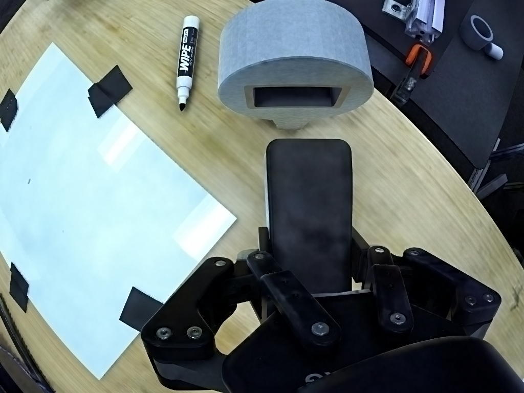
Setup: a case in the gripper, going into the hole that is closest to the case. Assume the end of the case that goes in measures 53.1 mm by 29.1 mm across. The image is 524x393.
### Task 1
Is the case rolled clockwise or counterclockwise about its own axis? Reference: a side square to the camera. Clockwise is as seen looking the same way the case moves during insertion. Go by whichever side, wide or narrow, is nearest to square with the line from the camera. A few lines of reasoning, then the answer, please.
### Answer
Across its leading end, its midline runs from [270, 142] to [339, 143]
Square to the camera, that would run from [270, 144] to [340, 141]
So it's rolled about 10° clockwise
Final answer: clockwise

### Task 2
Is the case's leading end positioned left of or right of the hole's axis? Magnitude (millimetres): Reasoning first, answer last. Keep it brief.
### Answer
Leading end at [305, 142], hole at [296, 97]
Gap along the axis ≈ 32.7 mm
Pushed straight in, it lands at [303, 95]
Its miss has a component of 6.9 px right
Scale that way ≈ 1.5 px/mm
Offset = 6.9 / 1.5 = 4.6 mm
Final answer: right, 4.6 mm

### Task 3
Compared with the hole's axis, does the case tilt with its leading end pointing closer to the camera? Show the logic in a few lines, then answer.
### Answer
If it were straight, the case would be seen about 77° from end-on
It's seen about 75° from end-on
Its rear end leans 77 - 75 = 2° closer to the camera, so its leading end points farther from the camera
Final answer: no

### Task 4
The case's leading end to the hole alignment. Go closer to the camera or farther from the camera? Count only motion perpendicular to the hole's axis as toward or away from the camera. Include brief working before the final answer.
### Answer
Leading end at [305, 142], hole at [296, 97]
Gap along the axis ≈ 32.7 mm
Pushed straight in, it lands at [303, 95]
Its miss has a component of 1.6 px closer to the camera
Scale that way ≈ 0.58 px/mm
Offset = 1.6 / 0.58 = 2.8 mm
Final answer: farther

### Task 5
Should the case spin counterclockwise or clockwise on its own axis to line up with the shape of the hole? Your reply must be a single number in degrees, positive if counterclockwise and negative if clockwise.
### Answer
3

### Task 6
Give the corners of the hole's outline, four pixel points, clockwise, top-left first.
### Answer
[250, 87], [344, 87], [333, 106], [254, 107]

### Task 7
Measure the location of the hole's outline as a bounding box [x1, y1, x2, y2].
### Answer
[250, 87, 344, 107]

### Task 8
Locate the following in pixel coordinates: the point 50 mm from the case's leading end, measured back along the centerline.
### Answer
[308, 222]

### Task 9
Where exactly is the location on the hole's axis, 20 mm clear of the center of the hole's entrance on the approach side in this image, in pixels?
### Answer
[297, 125]

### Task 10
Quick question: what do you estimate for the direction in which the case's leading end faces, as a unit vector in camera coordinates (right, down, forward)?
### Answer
[-0.01, -1.00, 0.07]

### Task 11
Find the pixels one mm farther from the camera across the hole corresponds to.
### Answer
0.6

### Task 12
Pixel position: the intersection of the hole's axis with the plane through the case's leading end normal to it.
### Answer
[298, 143]
